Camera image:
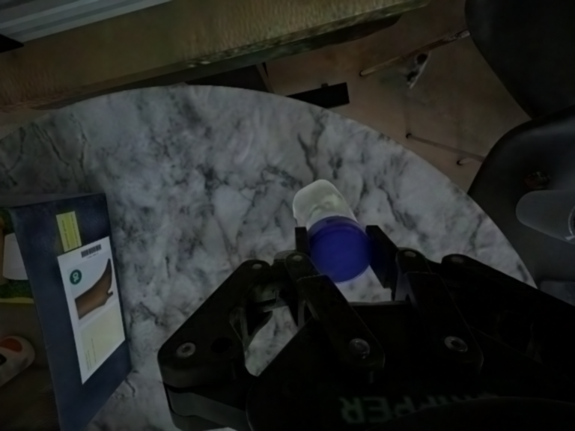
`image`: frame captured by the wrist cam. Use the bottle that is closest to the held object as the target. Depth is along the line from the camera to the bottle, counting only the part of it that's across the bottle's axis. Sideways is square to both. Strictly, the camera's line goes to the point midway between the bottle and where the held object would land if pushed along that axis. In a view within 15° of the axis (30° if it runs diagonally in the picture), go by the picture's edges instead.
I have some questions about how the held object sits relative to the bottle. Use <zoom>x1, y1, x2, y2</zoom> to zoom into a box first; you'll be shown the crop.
<zoom>280, 160, 410, 290</zoom>
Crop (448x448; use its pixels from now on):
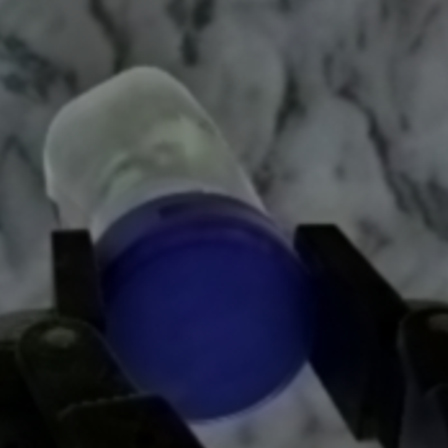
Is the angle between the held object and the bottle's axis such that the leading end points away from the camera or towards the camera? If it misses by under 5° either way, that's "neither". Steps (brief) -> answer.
If it were straight, the held object would be seen about 18° from end-on
It's seen about 29° from end-on
Its rear end leans 29 - 18 = 11° away from the camera, so its leading end points towards the camera
Answer: Towards
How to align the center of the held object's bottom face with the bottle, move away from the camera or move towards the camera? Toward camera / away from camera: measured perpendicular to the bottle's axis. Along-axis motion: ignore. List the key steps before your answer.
Leading end at (186, 287), bottle at (176, 264)
Gap along the axis ≈ 34.6 mm
Pushed straight on, it lands at (169, 241)
Its miss has a component of 24.2 px towards the camera
Scale that way ≈ 4.34 px/mm
Offset = 24.2 / 4.34 = 5.6 mm
Answer: Away
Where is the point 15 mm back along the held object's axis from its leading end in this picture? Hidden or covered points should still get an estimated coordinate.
(201, 328)
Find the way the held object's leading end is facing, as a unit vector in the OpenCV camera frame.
[-0.01, -0.37, 0.93]
